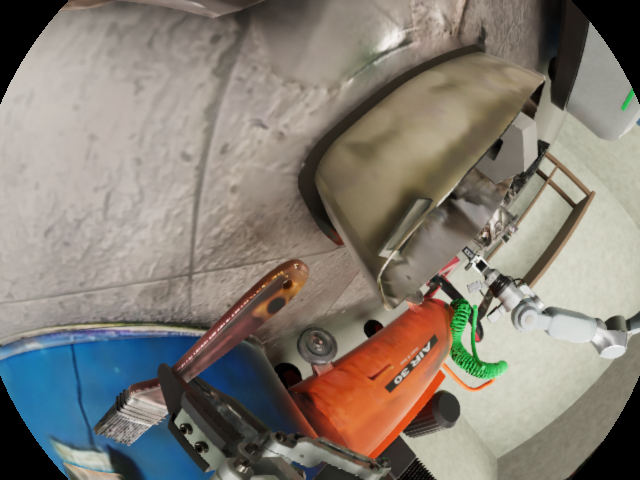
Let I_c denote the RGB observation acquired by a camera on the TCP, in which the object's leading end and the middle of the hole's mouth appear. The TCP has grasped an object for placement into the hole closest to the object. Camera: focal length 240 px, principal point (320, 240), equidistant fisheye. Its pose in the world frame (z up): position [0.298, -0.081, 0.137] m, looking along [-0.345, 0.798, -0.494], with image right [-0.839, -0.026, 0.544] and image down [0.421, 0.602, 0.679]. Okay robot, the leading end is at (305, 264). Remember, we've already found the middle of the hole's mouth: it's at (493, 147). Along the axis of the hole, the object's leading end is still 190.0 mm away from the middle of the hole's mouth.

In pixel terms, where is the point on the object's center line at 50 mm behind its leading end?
(229, 331)

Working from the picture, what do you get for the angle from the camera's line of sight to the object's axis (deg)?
85.1°

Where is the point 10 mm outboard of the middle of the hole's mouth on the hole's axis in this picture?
(489, 150)

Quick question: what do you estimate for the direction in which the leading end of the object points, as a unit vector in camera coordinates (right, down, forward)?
[0.73, -0.65, 0.20]

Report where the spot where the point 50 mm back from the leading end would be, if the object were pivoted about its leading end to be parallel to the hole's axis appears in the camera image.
(215, 316)

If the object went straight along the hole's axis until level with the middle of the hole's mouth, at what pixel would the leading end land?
(493, 147)

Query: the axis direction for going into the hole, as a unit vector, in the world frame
[-0.99, -0.12, 0.00]

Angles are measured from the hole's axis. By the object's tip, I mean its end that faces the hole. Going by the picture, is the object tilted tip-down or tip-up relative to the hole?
tip-up

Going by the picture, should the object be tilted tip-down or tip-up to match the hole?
tip-down

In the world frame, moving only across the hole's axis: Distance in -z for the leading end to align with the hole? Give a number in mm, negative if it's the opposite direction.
0

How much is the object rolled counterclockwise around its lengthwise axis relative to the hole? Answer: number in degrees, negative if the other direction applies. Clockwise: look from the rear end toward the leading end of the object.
22.0

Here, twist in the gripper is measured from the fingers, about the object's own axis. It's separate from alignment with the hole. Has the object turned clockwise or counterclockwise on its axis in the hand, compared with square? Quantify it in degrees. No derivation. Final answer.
Counterclockwise, 14.3°

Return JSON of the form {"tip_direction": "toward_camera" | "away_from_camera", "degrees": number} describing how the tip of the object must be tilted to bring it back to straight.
{"tip_direction": "away_from_camera", "degrees": 3.6}

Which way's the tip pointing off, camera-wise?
Toward the camera.

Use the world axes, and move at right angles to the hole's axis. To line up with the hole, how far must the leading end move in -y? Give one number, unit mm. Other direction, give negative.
0

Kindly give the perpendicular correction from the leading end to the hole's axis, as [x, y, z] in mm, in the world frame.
[0.0, -0.1, 0.2]

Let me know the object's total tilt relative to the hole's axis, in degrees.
11.5°
